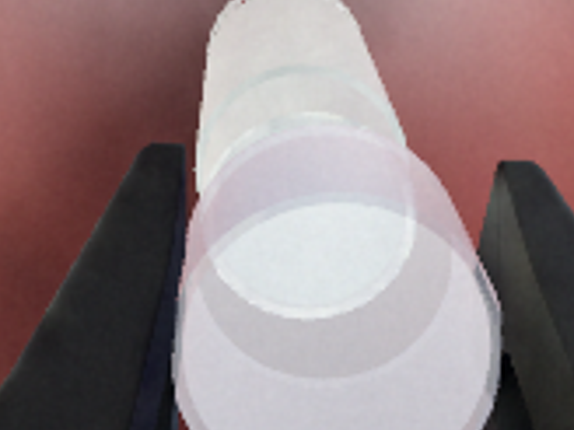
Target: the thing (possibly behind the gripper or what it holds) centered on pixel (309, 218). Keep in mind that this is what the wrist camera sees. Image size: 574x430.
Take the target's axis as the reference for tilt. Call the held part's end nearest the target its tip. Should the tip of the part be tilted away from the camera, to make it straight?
No
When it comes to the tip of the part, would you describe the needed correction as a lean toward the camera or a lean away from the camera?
Toward
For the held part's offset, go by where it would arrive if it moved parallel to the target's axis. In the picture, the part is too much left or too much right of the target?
Too much right
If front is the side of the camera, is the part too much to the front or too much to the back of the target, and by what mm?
Too much to the front, 2 mm.
